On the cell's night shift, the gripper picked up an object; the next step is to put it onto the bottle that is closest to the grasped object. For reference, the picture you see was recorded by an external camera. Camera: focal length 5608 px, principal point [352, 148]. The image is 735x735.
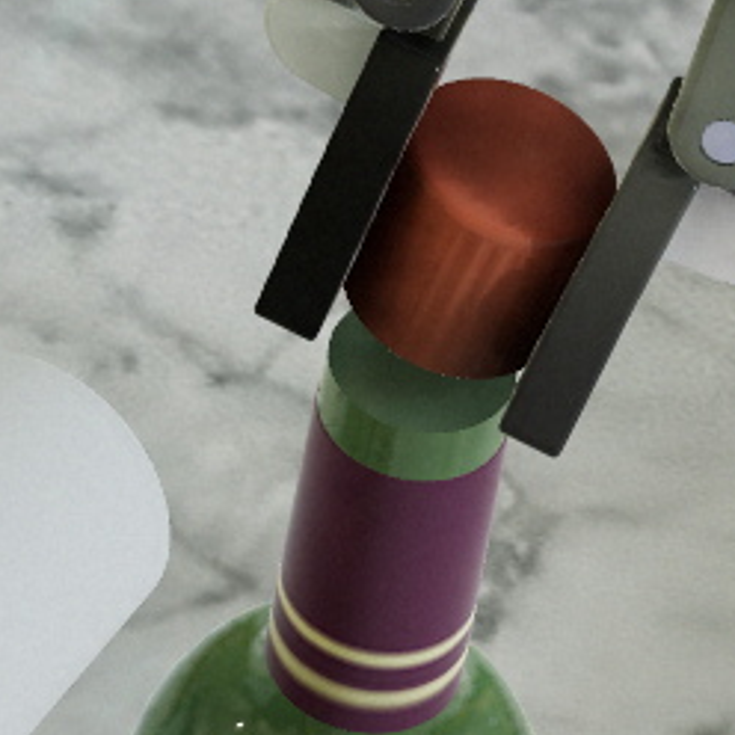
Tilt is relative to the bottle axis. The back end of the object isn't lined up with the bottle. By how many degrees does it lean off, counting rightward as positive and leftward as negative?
+10°
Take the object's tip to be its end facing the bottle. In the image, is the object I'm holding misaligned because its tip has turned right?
No
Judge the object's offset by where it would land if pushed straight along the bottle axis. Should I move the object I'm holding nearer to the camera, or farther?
I should move it nearer.
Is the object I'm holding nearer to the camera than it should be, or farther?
It's farther than it should be.
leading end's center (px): [447, 293]
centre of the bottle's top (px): [422, 361]
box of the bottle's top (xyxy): [326, 291, 518, 432]
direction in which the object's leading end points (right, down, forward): [-0.30, 0.66, 0.69]
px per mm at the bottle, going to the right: 9.4
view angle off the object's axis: 45°
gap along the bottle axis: 9.2 mm
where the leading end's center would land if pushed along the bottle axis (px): [435, 353]
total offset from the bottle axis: 1.9 mm
